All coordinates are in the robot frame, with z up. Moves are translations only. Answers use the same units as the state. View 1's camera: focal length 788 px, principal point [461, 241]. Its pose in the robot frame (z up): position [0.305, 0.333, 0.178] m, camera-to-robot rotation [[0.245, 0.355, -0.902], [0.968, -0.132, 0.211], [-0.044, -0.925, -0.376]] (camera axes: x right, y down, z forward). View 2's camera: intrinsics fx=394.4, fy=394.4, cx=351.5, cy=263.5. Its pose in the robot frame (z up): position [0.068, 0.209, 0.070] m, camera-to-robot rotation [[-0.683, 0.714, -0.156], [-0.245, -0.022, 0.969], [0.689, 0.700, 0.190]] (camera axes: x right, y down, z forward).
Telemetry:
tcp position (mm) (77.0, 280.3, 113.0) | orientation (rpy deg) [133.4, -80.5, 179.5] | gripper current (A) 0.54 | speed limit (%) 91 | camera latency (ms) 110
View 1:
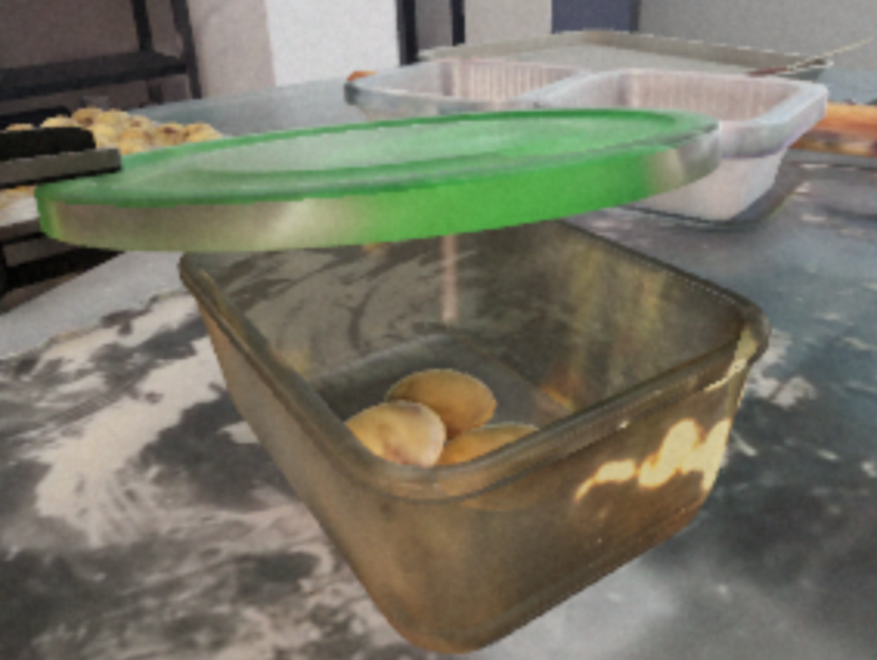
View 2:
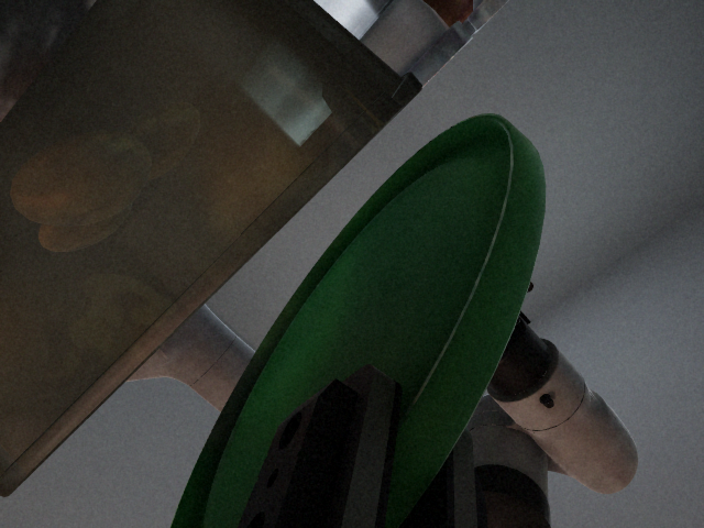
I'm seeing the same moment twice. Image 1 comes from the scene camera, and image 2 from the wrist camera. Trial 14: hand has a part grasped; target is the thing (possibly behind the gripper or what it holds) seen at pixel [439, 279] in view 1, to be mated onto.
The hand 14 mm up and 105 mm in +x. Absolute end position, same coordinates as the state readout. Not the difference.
(182.0, 280.3, 127.0)
